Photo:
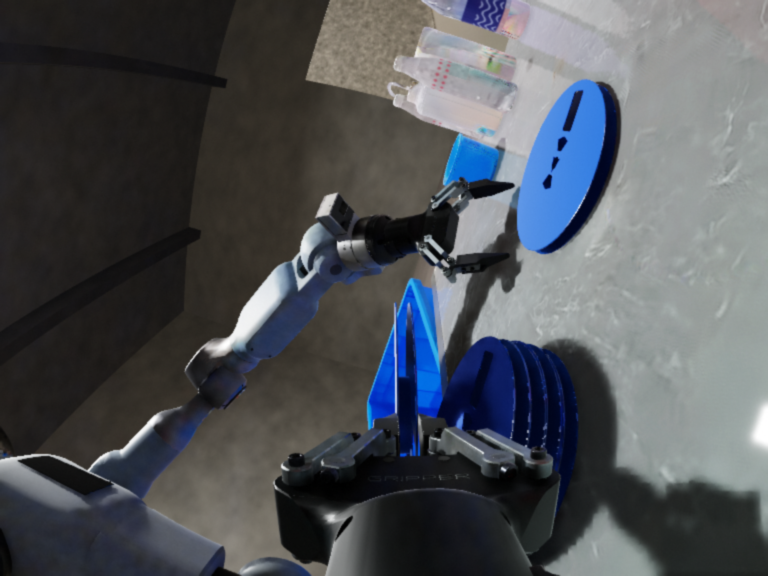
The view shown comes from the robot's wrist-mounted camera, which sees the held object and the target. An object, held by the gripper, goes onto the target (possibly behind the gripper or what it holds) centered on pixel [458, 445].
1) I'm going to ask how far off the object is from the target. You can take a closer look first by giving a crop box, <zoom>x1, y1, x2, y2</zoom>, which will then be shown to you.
<zoom>230, 126, 680, 576</zoom>
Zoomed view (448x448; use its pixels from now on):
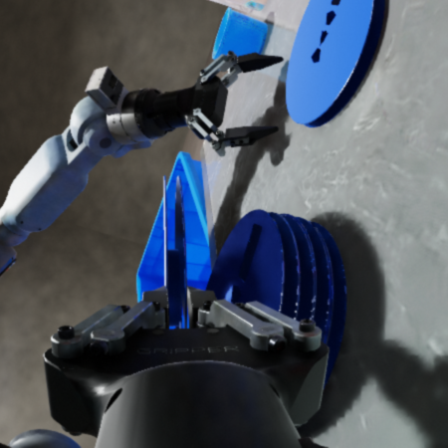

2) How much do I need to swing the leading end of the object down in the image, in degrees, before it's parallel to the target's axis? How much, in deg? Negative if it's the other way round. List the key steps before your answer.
Leading end at (180, 287)
10 mm back along its center line: (167, 288)
If it were straight, that would be at (167, 284)
The difference has a component of 3.2 px down in the image
At about 1.25 px/mm, that's 3.2 / 1.25 = 2.6 mm
Its tail end leans asin(2.6 / 10) = 15° that way, so its leading end points up in the image
Answer: 15

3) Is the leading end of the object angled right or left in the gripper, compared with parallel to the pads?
Right

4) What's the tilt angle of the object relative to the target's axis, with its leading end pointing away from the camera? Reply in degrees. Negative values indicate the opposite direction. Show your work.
If it were straight, the object would be seen about 79° from end-on
It's seen about 87° from end-on
Its tail end leans 87 - 79 = 8° away from the camera, so its leading end points towards the camera
Answer: -8

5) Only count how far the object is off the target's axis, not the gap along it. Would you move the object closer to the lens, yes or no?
Yes

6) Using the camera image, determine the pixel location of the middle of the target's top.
(227, 318)

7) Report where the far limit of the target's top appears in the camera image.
(199, 309)

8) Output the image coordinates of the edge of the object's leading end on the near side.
(187, 291)

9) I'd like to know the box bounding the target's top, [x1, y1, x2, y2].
[189, 209, 282, 429]

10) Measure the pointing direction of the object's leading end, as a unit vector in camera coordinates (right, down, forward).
[1.00, -0.01, -0.02]

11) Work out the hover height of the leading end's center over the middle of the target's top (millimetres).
40.7 mm

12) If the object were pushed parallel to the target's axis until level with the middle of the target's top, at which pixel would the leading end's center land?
(227, 298)
